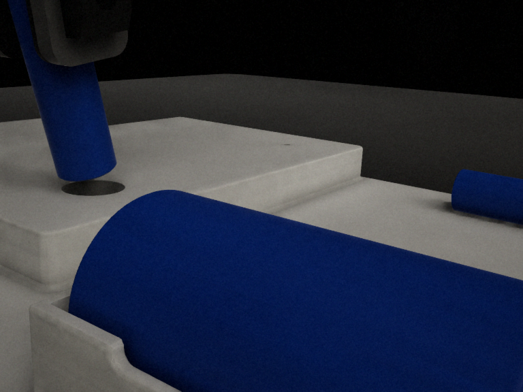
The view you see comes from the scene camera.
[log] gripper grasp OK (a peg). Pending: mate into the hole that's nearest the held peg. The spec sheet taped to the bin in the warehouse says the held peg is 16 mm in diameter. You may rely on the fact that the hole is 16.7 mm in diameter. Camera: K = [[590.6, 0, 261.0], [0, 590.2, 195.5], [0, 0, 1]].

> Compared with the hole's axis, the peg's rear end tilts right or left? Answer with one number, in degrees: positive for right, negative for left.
-11
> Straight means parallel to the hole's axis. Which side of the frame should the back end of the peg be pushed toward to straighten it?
Right
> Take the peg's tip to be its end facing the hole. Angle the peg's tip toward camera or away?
toward
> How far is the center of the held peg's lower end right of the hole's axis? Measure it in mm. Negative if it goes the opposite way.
-1
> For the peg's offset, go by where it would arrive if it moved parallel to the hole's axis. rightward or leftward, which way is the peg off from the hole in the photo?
leftward
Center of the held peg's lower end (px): [87, 169]
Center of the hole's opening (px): [93, 187]
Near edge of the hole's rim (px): [94, 195]
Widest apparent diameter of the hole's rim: 63 px
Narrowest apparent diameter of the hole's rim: 15 px
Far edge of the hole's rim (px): [93, 179]
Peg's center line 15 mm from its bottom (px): [74, 117]
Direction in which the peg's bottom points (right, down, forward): [0.10, 0.88, 0.46]
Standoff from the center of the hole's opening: 5 mm
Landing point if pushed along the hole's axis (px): [88, 188]
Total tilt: 15°
